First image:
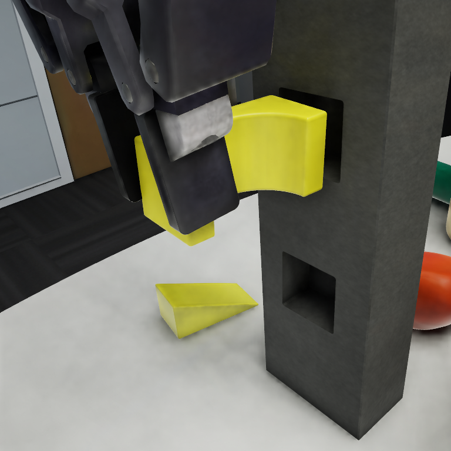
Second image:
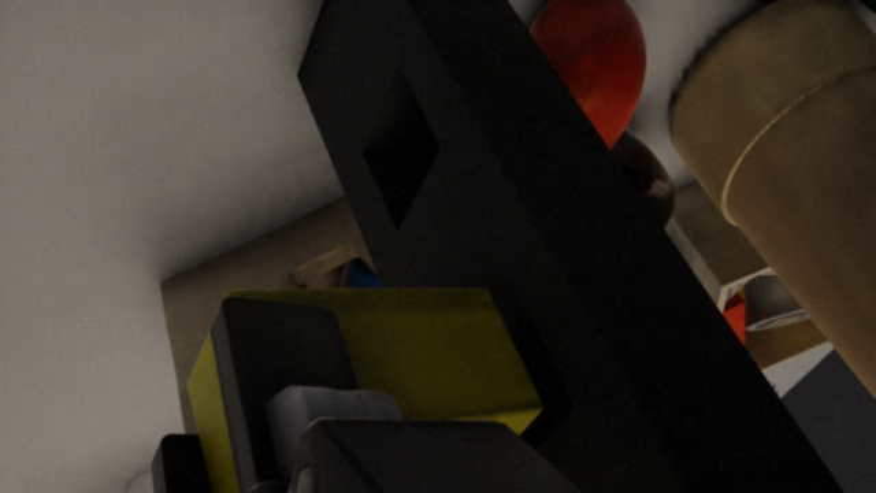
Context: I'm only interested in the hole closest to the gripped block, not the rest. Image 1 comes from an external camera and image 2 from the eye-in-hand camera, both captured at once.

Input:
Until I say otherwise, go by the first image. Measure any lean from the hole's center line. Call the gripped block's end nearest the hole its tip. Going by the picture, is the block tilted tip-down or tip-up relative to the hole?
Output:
tip-down

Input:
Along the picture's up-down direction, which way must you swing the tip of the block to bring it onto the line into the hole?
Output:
Upward

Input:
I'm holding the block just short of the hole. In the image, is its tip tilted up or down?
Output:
Down

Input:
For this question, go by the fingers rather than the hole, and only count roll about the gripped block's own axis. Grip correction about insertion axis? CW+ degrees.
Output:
-8°

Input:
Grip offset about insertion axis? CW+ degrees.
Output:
+8°

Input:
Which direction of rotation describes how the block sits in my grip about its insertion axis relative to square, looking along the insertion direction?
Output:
Clockwise

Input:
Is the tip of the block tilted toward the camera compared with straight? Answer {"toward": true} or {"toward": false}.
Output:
{"toward": true}

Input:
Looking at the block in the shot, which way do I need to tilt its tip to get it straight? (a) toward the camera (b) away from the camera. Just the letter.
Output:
b
